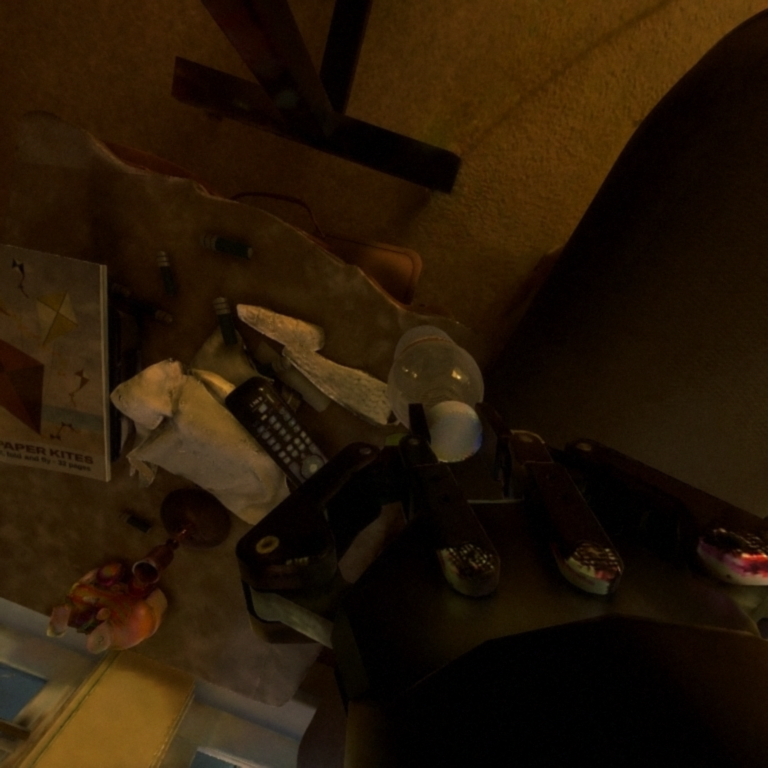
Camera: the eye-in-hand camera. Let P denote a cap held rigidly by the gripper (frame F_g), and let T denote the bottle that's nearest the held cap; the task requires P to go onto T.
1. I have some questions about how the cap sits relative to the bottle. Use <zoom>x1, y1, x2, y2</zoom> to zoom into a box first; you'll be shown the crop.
<zoom>410, 380, 510, 480</zoom>
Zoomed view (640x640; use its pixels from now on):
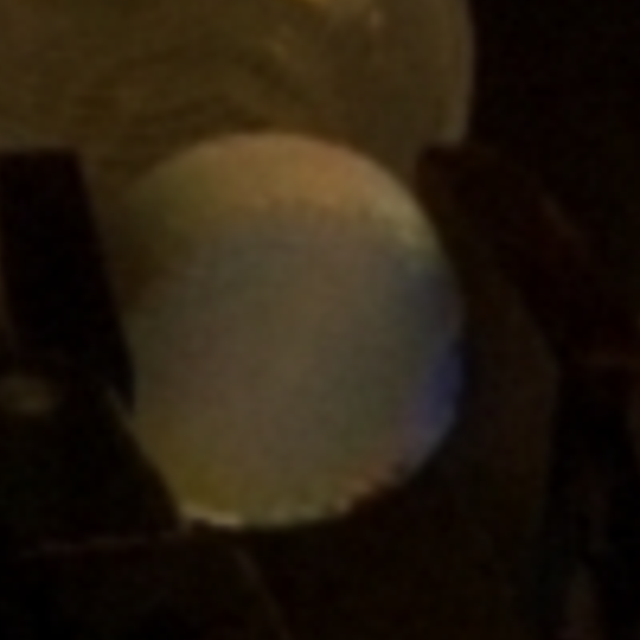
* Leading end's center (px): (254, 300)
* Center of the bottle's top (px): (201, 211)
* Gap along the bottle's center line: 20.0 mm
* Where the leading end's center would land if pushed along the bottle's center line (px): (225, 211)
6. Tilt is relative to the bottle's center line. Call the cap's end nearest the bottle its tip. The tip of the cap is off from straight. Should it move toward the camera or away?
away
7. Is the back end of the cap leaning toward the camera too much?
No
